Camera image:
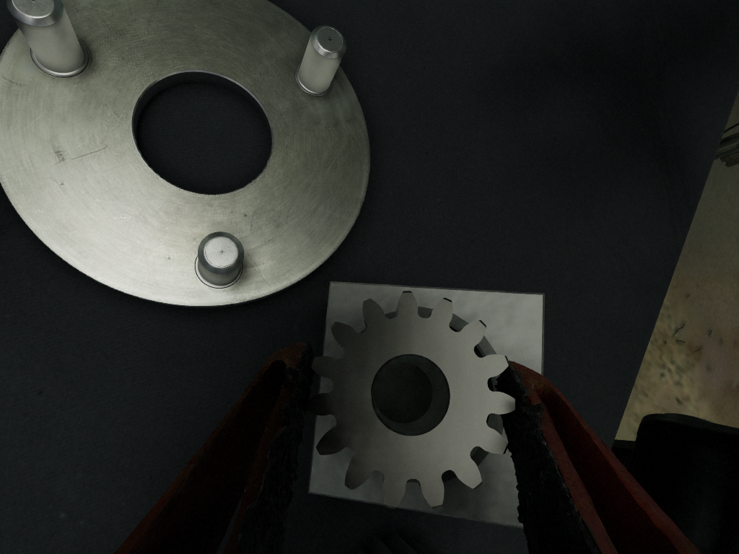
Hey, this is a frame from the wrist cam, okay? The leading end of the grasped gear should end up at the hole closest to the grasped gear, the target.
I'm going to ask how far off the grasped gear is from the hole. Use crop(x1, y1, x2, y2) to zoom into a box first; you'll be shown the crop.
crop(270, 240, 570, 540)
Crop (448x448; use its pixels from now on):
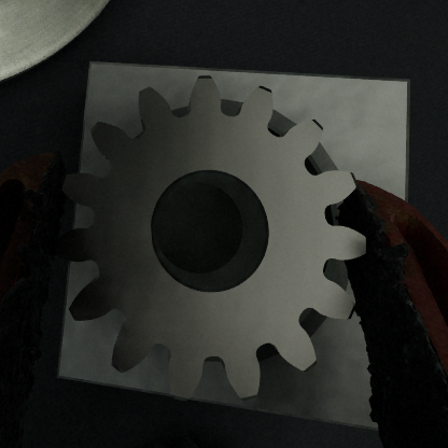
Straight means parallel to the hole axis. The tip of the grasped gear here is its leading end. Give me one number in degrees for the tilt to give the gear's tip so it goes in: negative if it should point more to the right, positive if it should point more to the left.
-10°
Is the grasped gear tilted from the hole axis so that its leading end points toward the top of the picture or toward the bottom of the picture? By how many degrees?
down, 4 degrees
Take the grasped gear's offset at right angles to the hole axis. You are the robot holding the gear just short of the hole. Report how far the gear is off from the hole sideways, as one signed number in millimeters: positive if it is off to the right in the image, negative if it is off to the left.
-3.1 mm
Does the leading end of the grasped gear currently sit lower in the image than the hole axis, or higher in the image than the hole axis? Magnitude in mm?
higher, 1.0 mm
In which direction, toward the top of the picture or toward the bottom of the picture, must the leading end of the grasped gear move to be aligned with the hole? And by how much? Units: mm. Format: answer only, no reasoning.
down, 1.0 mm
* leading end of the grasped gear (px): (198, 227)
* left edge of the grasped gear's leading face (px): (75, 225)
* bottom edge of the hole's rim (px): (226, 347)
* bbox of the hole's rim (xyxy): [114, 113, 340, 345]
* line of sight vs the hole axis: 6 degrees
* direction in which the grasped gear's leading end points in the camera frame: [0.02, 0.25, 0.97]
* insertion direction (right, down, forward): [0.19, 0.18, 0.96]
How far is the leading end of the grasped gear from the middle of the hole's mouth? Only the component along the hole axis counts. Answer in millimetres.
Unclear from nearly end-on: roughly 7 to 21 mm. A side view would help.
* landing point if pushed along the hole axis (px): (207, 220)
